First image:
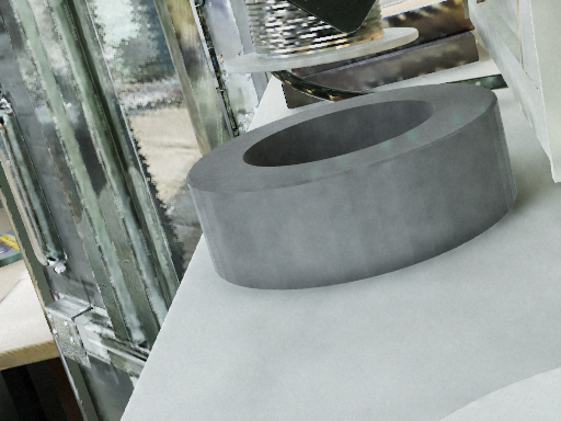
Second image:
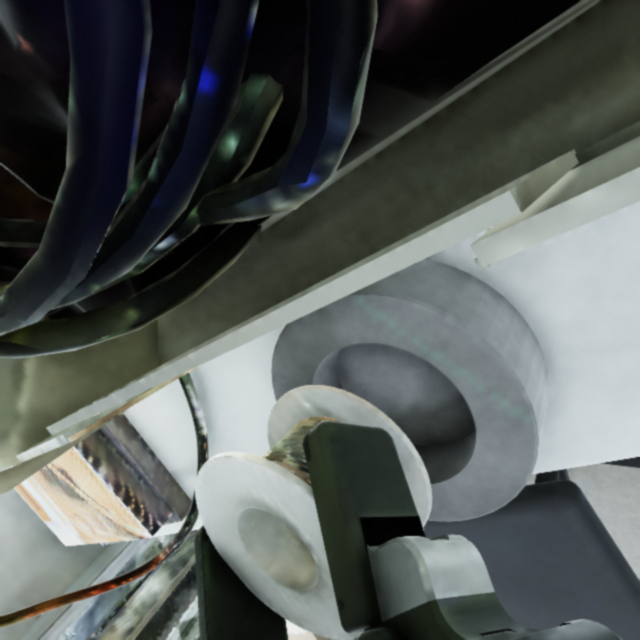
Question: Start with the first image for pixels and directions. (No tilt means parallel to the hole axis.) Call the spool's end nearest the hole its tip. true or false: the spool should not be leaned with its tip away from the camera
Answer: false

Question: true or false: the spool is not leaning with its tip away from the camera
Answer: true

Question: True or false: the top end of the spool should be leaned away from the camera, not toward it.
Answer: False

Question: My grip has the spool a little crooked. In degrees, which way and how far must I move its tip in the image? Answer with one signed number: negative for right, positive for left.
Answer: -5°

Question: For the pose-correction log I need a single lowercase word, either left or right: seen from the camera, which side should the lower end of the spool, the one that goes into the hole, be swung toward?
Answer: right

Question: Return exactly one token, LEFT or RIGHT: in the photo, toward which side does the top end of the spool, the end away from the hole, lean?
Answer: RIGHT

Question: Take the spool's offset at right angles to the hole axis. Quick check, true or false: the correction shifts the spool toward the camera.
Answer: True

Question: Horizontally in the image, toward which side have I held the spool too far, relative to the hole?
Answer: The right.
